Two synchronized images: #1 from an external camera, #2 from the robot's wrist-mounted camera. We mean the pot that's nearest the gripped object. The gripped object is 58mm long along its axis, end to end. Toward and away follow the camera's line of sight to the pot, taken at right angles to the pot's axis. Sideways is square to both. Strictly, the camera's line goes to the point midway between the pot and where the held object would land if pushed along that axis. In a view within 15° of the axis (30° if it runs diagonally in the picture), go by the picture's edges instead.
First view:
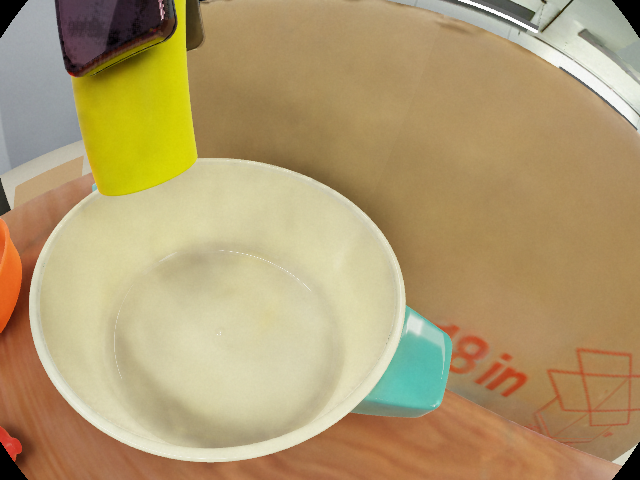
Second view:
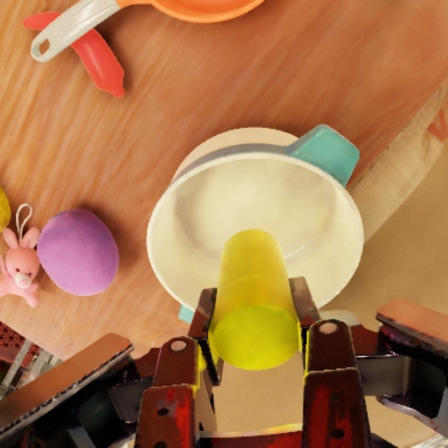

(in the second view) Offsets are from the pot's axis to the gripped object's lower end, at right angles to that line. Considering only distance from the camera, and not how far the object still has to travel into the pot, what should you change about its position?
Move it farther from the camera
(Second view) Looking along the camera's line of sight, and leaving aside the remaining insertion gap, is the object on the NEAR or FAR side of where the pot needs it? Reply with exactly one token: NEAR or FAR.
NEAR
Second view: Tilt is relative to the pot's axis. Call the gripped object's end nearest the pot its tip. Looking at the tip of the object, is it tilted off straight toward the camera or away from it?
Away
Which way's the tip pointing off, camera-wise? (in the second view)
Away from the camera.
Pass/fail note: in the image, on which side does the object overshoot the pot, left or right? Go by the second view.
Left
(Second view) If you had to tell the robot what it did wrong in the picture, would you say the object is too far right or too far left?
I'd say it's too far left.
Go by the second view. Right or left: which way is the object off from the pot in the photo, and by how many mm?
Left, 2 mm
